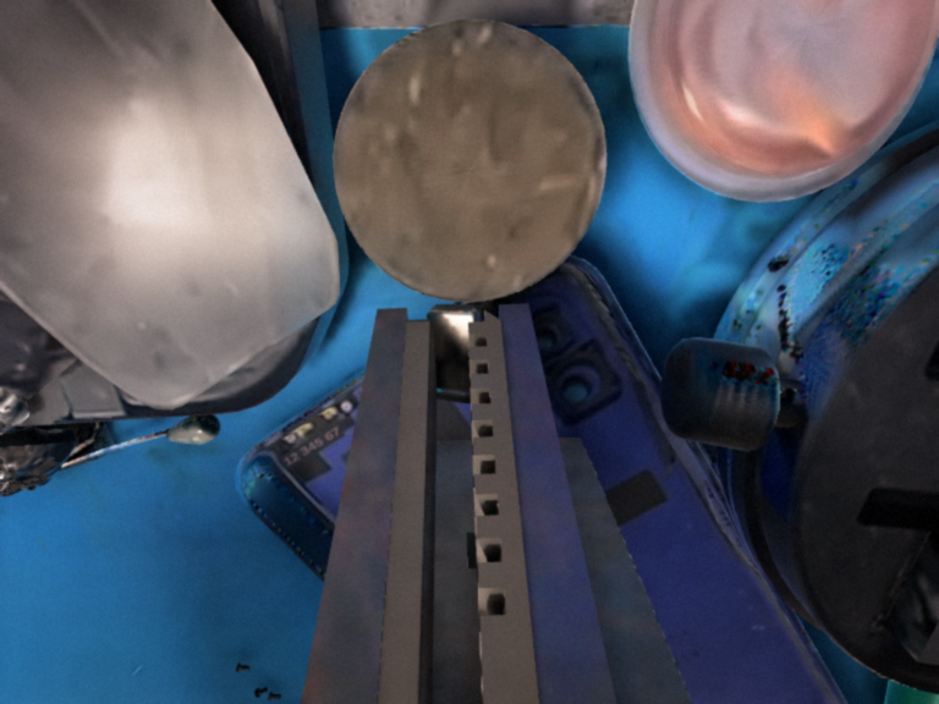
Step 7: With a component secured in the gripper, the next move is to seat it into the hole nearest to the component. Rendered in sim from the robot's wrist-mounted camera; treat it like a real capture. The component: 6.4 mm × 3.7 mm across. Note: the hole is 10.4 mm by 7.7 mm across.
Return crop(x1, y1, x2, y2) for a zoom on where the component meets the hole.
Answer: crop(270, 270, 640, 640)
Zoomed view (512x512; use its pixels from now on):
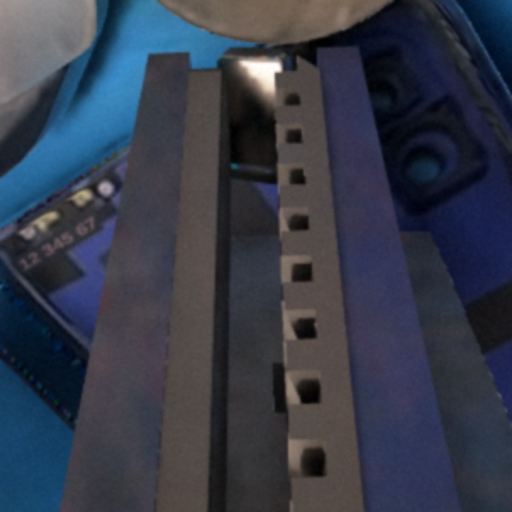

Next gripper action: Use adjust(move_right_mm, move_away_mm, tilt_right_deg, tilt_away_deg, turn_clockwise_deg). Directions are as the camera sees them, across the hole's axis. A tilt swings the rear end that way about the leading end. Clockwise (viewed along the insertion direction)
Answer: adjust(6.0, -1.4, 0, 0, -13)

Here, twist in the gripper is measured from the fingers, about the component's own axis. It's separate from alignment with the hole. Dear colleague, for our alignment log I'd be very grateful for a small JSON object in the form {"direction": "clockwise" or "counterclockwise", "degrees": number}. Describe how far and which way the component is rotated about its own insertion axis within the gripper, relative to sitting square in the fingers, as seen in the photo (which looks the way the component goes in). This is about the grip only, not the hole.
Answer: {"direction": "clockwise", "degrees": 13}

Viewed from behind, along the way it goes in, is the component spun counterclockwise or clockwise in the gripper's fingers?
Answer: clockwise

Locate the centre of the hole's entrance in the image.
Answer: (321,385)

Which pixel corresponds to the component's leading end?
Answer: (259,176)

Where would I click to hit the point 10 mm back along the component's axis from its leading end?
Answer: (256,79)

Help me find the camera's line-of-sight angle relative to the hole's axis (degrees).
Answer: 49

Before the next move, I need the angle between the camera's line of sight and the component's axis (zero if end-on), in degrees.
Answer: 65

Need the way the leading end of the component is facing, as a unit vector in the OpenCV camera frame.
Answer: [0.02, 0.94, 0.34]

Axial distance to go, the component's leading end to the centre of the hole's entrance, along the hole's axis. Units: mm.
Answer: 24.3 mm

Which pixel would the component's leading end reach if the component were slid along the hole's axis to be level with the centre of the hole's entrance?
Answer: (266,377)
